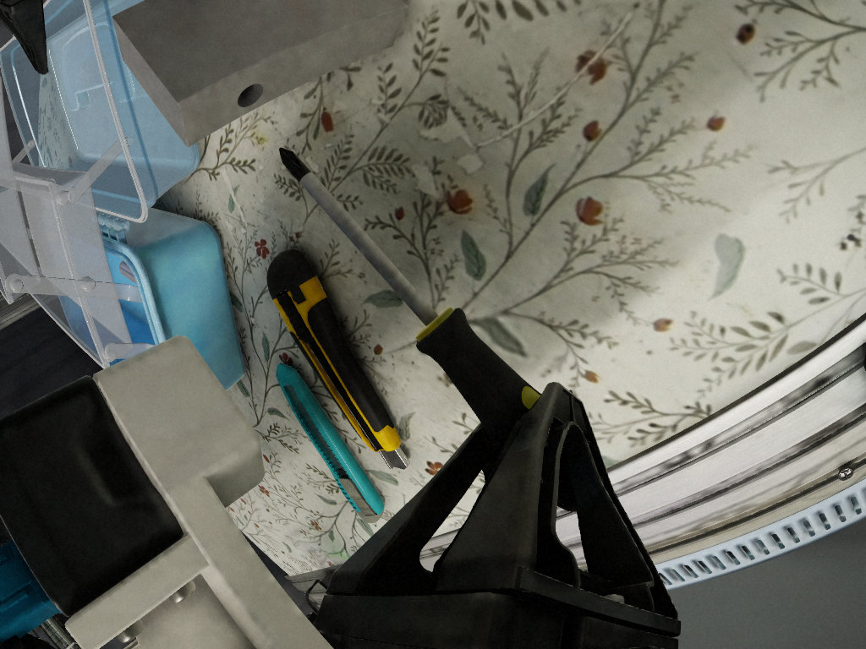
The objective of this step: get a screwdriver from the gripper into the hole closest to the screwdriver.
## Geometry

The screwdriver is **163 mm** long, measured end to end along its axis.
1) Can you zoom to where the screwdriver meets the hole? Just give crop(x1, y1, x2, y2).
crop(160, 60, 340, 240)
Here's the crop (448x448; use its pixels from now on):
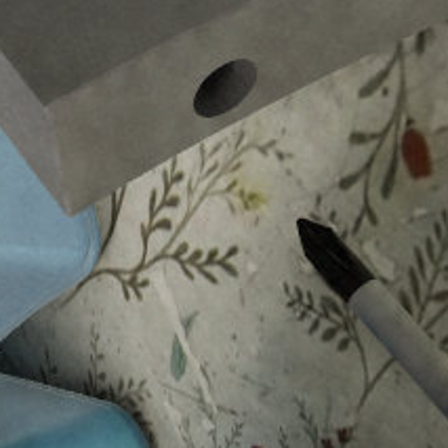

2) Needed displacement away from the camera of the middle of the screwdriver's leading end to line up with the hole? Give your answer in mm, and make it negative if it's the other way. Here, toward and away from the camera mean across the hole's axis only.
-2.0

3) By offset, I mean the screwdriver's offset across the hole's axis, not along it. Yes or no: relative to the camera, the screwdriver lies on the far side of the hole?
Yes

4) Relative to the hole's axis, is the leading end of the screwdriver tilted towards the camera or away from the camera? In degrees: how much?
towards, 1 deg

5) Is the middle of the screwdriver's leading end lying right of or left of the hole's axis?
left

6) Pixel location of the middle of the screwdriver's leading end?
[299, 220]

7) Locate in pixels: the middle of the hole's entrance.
[225, 88]

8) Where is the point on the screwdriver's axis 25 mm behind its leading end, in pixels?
[412, 348]

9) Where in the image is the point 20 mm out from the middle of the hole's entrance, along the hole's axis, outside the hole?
[304, 176]

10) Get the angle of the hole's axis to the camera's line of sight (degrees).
55 deg

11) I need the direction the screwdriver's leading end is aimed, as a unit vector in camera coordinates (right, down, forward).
[-0.66, -0.75, -0.07]

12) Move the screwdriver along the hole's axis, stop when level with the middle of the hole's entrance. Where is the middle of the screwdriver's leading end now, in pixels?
[206, 115]

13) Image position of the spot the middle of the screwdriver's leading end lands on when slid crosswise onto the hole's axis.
[320, 193]

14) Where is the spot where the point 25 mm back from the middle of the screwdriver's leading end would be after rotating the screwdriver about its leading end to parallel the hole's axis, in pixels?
[411, 348]
